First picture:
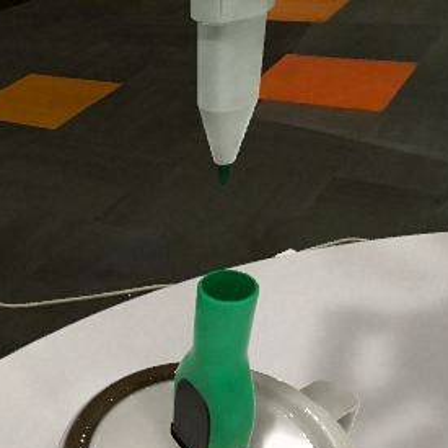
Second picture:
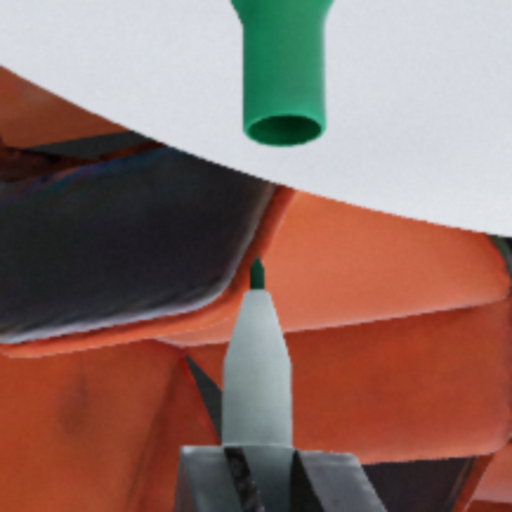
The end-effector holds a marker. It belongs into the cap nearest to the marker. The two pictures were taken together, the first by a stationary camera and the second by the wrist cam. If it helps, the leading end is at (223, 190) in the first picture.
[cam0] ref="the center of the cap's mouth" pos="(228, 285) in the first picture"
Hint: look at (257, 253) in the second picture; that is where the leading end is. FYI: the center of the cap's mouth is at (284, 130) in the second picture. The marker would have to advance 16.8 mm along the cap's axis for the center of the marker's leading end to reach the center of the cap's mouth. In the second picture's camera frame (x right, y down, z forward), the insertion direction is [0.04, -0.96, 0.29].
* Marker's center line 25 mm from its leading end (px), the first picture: (232, 8)
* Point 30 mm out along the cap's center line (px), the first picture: (252, 107)
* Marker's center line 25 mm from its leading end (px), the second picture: (256, 450)
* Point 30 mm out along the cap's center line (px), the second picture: (286, 354)
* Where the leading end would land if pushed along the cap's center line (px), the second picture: (257, 131)
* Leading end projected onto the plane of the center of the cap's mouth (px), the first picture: (213, 277)
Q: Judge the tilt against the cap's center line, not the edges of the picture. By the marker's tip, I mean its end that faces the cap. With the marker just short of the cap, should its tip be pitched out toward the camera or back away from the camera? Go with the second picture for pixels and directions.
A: Back away from the camera
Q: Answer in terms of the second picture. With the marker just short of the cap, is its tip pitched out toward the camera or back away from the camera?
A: Out toward the camera
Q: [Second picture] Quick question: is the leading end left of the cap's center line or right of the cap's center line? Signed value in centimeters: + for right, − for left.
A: -0.35
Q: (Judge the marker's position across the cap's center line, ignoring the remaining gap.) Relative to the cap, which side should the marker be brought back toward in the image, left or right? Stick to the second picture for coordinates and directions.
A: Right
